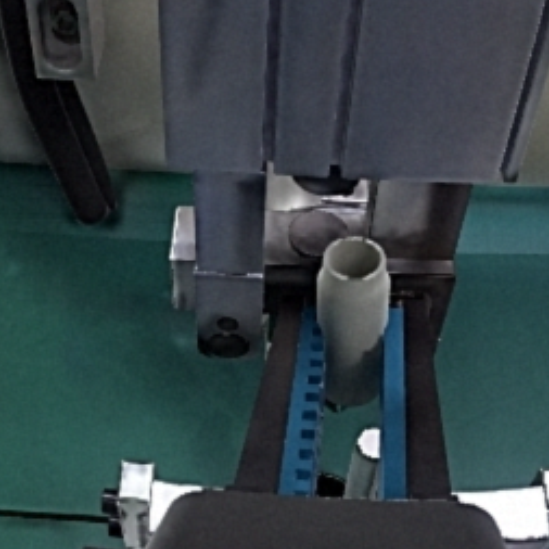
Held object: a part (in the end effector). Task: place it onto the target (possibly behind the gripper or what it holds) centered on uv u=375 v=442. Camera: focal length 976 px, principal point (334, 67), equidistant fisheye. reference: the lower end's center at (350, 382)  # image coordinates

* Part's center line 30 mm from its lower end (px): (354, 260)
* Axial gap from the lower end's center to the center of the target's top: 21 mm
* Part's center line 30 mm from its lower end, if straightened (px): (369, 277)
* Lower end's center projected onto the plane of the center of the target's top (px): (340, 438)

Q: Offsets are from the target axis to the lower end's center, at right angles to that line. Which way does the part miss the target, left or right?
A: left

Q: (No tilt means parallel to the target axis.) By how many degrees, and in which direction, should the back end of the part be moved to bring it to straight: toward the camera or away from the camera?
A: 5°, toward the camera

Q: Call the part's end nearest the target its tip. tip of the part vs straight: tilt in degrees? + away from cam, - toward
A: -5°

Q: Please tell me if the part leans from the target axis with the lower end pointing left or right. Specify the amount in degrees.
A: Right, 5°

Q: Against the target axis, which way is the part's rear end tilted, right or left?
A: Left
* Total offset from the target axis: 7 mm
